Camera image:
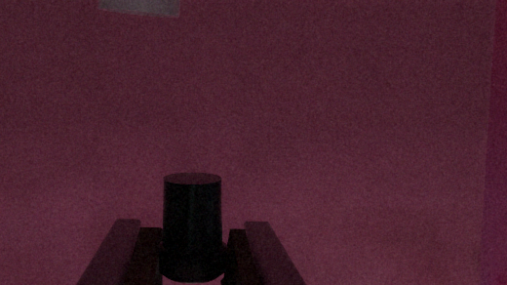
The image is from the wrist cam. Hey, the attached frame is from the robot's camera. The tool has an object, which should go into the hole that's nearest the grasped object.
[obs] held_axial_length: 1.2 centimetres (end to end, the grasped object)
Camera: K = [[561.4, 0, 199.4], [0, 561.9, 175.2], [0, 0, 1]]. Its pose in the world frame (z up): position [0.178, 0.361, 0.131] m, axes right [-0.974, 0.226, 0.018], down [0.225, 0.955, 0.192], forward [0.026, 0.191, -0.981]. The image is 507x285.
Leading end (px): [192, 178]
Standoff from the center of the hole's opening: 18 mm

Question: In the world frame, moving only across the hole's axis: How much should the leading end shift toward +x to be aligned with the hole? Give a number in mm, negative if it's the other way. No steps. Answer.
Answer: 8

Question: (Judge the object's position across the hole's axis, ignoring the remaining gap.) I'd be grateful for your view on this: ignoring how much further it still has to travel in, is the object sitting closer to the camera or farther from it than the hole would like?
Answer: closer

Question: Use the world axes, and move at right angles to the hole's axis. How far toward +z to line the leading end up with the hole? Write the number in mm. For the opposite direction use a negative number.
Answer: -4

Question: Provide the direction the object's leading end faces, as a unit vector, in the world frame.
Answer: [-0.23, -0.97, 0.01]
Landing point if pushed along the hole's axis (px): [208, 18]
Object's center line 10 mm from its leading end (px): [192, 257]

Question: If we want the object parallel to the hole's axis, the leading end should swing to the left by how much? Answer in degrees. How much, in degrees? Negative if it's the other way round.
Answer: -5

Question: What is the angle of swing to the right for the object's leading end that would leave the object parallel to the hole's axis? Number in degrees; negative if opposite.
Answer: 5
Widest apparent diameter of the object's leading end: 59 px
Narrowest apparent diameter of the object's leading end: 12 px
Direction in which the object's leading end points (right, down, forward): [0.00, -0.98, -0.20]
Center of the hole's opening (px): [138, 13]
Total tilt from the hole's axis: 5°
